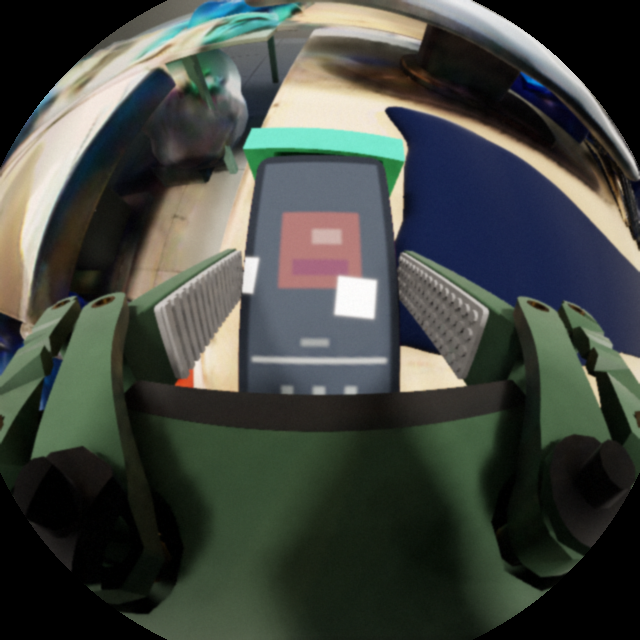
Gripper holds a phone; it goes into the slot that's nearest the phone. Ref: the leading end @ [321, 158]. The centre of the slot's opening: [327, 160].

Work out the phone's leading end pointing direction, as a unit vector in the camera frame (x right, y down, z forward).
[0.01, -0.99, 0.13]
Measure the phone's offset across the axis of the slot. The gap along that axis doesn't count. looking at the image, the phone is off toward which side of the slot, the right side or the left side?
the left side
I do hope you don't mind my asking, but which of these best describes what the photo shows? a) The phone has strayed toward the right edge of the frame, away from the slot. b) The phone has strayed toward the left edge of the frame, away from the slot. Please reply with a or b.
b
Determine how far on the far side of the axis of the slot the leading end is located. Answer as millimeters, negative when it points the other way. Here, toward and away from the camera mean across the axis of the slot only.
-25.0
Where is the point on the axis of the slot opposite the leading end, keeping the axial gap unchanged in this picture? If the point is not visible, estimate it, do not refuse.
[324, 183]
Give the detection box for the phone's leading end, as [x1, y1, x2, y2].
[265, 155, 377, 165]
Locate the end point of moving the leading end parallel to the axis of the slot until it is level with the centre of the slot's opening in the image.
[325, 134]
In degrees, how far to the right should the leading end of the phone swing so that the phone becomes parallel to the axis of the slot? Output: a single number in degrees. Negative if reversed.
+6.0
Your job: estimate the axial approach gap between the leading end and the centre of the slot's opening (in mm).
24.2
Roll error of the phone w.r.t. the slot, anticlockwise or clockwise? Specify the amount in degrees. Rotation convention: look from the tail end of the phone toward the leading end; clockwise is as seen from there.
0.1 deg clockwise
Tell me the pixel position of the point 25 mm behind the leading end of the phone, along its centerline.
[321, 188]
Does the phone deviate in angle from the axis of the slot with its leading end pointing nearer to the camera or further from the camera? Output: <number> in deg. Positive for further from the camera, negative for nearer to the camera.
-0.3
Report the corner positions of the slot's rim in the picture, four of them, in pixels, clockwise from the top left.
[272, 151], [384, 161], [380, 173], [275, 164]
